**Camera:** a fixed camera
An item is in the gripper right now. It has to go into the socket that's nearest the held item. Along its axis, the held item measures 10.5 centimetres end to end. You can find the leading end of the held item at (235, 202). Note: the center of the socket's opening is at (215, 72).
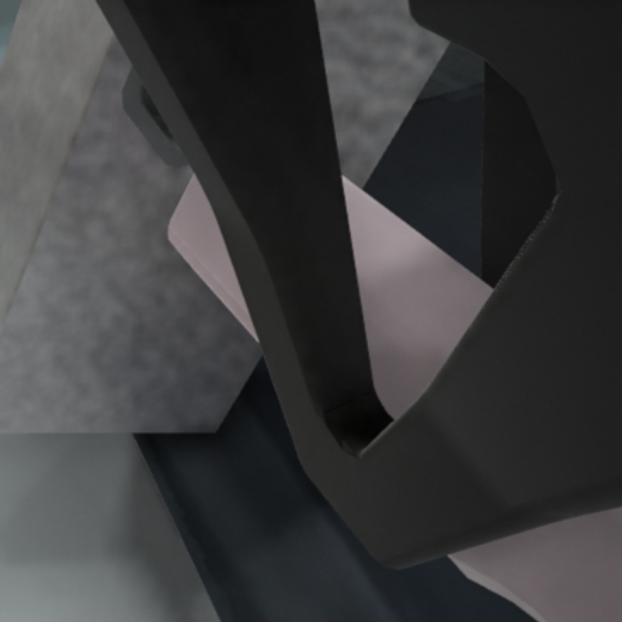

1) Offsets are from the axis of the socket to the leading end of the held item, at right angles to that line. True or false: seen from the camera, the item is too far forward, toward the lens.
True
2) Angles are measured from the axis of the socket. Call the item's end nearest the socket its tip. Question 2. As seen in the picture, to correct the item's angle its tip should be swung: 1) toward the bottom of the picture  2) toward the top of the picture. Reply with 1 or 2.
1
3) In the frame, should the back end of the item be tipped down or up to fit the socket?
up
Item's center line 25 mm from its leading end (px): (350, 310)
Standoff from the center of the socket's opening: 22 mm
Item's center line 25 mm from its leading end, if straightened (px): (353, 304)
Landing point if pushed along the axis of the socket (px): (160, 138)
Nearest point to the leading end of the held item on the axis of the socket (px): (300, 128)
